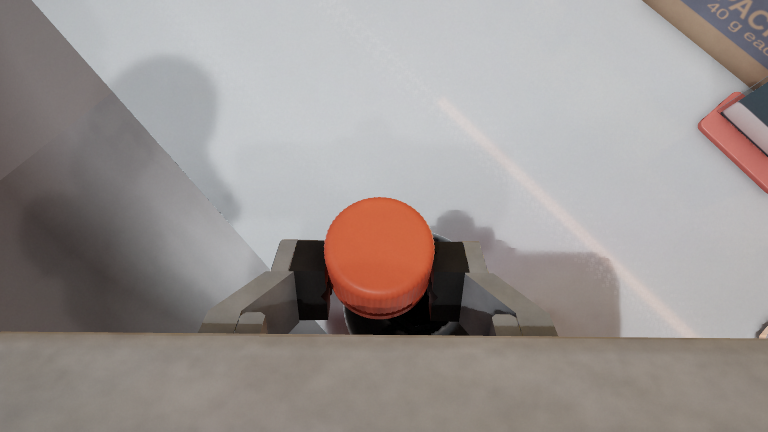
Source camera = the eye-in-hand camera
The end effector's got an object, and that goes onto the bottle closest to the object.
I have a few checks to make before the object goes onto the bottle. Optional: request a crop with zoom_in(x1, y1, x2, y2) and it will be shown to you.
zoom_in(260, 140, 510, 390)
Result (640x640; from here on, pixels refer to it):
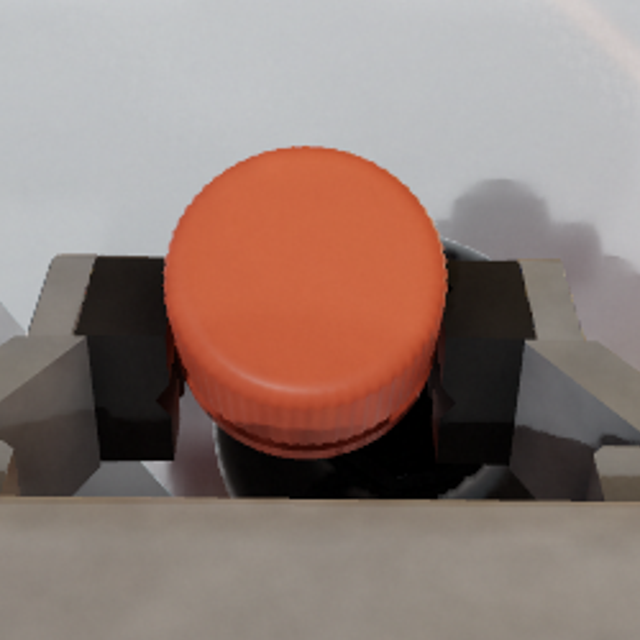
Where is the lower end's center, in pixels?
(306, 330)
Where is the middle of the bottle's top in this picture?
(415, 387)
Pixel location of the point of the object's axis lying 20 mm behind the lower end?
(305, 271)
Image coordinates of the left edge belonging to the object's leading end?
(177, 330)
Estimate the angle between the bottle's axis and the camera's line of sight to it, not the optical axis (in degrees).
5.2°
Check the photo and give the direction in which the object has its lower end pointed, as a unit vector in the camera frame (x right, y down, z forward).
[0.00, 0.41, 0.91]
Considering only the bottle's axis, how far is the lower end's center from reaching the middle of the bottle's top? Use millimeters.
Hard to tell when looking along the axis: roughly 0 to 14 mm. A side view would help.
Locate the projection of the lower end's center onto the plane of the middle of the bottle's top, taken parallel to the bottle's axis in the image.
(308, 338)
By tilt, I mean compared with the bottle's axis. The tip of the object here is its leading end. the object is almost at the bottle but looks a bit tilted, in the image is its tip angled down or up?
its tip is angled down.
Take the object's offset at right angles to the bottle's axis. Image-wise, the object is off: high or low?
High
